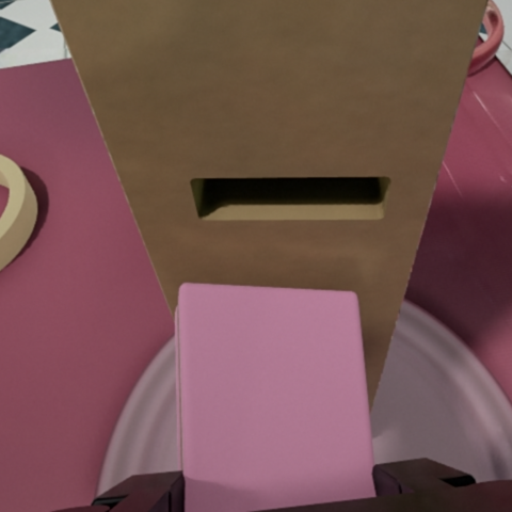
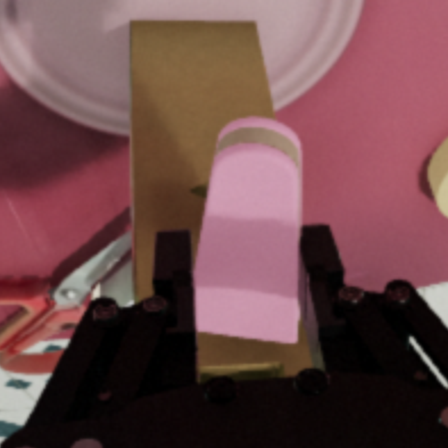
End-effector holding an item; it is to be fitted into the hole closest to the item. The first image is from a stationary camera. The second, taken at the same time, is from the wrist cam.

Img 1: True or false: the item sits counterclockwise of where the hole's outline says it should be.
False.
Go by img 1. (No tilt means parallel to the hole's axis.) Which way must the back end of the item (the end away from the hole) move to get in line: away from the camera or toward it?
Away from the camera
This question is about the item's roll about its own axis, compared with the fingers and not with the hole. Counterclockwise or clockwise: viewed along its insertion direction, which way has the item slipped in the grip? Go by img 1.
It has slipped clockwise in the grip.
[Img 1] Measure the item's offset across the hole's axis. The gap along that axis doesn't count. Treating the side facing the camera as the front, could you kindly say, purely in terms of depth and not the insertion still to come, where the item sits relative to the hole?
Behind it
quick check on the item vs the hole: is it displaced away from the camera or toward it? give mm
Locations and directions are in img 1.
away from the camera, 14.1 mm
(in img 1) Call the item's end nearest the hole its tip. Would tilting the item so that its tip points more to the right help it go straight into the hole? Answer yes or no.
yes
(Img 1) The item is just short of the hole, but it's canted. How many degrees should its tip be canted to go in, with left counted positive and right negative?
-4°
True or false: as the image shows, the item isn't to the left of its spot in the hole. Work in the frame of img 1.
False
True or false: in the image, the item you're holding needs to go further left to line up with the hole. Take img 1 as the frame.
False
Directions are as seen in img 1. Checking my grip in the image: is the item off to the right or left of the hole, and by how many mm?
Left, 3.9 mm
